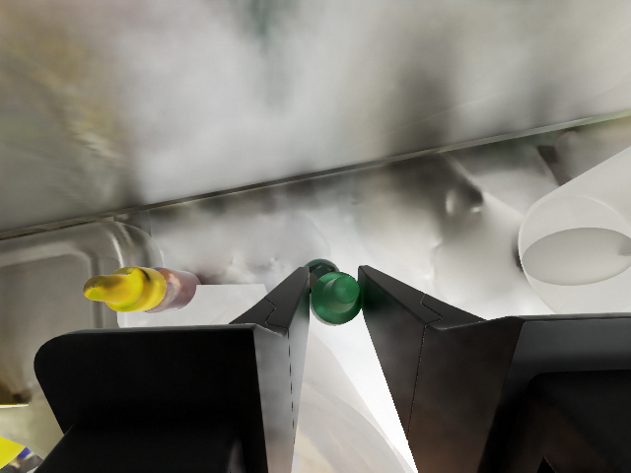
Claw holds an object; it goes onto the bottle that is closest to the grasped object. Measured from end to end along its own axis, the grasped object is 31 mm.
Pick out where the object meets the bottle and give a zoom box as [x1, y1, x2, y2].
[270, 250, 410, 390]
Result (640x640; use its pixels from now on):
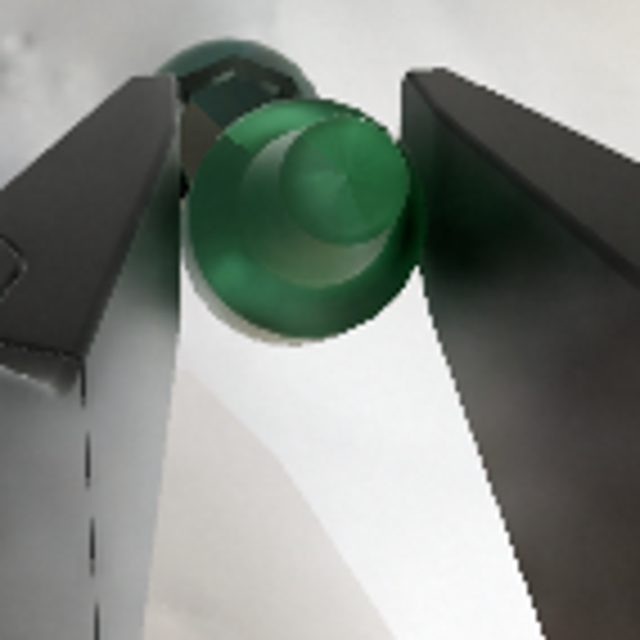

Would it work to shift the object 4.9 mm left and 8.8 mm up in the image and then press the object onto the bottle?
No. Swing the object's upper end 11 degrees down in the image, pivoting on its lower end. Then make that move, and push it straight on.
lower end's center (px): (289, 232)
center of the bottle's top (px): (234, 135)
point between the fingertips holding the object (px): (277, 129)
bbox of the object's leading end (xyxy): [179, 123, 398, 348]
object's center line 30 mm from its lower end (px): (323, 172)
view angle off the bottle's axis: 2 degrees
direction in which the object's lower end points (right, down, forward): [-0.02, 0.37, 0.93]

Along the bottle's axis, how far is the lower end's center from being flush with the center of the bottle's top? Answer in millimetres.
Hard to tell when looking along the axis: about 0 to 13 mm. A side view would settle it.
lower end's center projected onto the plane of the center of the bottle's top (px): (285, 228)
